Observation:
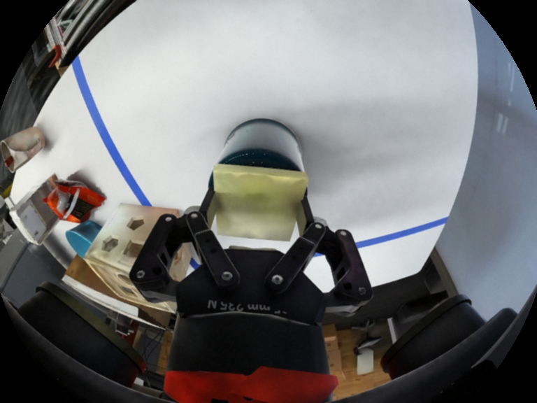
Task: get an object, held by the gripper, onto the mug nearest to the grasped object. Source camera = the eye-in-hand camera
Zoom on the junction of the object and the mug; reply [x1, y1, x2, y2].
[160, 90, 350, 280]
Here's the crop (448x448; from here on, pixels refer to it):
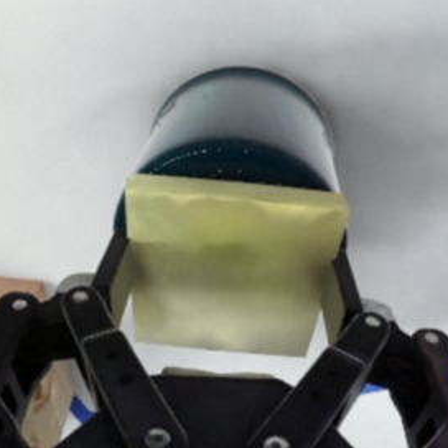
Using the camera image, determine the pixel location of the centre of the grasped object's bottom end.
(226, 267)
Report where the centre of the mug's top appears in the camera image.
(227, 254)
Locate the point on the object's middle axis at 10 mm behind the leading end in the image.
(225, 283)
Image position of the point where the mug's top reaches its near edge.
(241, 147)
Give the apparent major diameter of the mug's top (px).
230 px
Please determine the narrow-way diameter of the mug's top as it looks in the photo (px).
186 px
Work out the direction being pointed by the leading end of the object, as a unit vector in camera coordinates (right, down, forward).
[0.02, -0.62, 0.78]
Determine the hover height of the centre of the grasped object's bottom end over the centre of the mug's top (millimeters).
2.5 mm
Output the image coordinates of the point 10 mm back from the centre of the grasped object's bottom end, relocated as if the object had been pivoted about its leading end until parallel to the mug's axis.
(224, 283)
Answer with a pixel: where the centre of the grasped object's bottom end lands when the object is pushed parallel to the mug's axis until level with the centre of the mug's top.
(227, 263)
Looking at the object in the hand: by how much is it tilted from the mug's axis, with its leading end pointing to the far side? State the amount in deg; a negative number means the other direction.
0
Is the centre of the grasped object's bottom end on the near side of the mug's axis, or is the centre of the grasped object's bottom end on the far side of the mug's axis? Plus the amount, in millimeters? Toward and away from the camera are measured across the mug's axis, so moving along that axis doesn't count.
Far side, 4.4 mm
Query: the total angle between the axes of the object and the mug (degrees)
0 degrees
